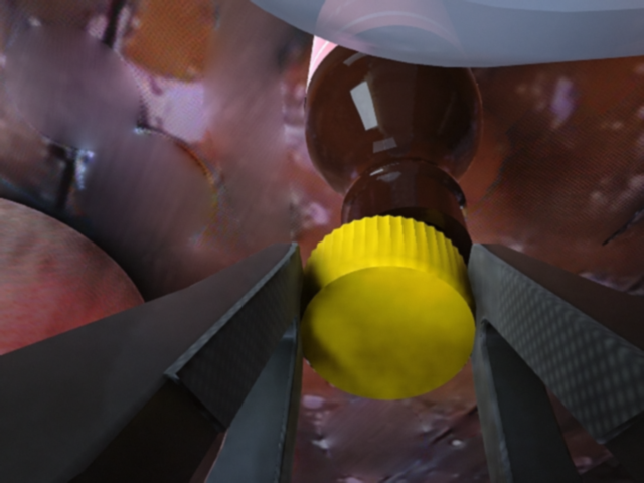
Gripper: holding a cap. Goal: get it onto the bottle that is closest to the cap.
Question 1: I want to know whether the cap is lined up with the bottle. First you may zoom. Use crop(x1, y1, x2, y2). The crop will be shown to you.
crop(250, 110, 530, 390)
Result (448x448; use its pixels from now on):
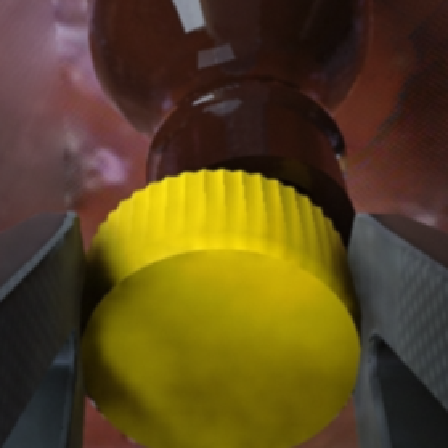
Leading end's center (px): [214, 285]
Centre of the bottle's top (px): [253, 237]
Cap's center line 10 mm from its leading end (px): [217, 340]
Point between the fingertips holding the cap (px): [215, 265]
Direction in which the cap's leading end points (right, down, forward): [0.07, -0.52, 0.85]
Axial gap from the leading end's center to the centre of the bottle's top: 8 mm
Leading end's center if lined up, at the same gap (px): [259, 285]
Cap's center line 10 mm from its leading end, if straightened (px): [218, 349]
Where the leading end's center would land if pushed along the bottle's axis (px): [211, 237]
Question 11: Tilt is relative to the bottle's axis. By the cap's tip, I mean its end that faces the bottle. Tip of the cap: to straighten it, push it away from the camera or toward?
Toward
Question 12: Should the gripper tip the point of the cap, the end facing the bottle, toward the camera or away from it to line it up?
Toward the camera
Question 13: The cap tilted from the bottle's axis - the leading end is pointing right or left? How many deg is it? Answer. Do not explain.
0 deg
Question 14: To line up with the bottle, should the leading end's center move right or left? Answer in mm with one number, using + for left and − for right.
-5
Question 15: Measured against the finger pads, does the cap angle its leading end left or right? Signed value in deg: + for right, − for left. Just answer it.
0
